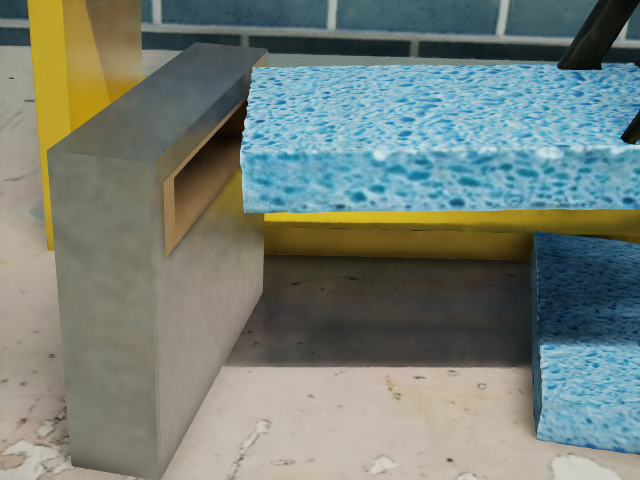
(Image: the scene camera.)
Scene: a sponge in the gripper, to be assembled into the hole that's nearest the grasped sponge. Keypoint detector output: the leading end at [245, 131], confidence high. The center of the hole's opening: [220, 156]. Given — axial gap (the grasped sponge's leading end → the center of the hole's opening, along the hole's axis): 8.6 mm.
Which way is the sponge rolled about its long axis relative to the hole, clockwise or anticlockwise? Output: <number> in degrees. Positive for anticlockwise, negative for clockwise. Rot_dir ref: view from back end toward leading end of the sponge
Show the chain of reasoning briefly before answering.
Across its leading end, its midline runs from [244, 102] to [246, 159]
Matched to the hole, that would run from [244, 102] to [246, 159]
So it's rolled about 0°
=> 0

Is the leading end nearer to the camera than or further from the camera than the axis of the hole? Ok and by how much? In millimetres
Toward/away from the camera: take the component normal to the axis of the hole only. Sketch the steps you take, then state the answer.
Leading end at [245, 131], hole at [220, 156]
Gap along the axis ≈ 8.6 mm
Pushed straight in, it lands at [215, 127]
Its miss has a component of 7.9 px nearer to the camera
Scale that way ≈ 0.99 px/mm
Offset = 7.9 / 0.99 = 8.0 mm
=> 8.0 mm nearer

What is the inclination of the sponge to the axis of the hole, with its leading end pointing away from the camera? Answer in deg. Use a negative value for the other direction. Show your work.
If it were straight, the sponge would be seen about 76° from end-on
It's seen about 88° from end-on
Its back end leans 88 - 76 = 12° further from the camera, so its leading end points nearer to the camera
=> -12

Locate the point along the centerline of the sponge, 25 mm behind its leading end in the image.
[338, 130]

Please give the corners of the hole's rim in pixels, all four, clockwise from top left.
[255, 89], [254, 141], [175, 240], [173, 176]

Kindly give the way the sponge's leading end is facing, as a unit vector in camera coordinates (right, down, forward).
[-1.00, 0.01, -0.04]

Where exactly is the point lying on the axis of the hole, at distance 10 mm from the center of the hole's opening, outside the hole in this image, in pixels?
[254, 160]

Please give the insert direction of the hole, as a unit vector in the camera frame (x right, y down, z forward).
[-0.98, -0.12, 0.16]

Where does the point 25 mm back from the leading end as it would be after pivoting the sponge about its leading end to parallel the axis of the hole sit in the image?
[336, 141]

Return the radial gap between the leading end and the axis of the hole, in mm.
11.1

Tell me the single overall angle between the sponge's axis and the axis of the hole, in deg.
14
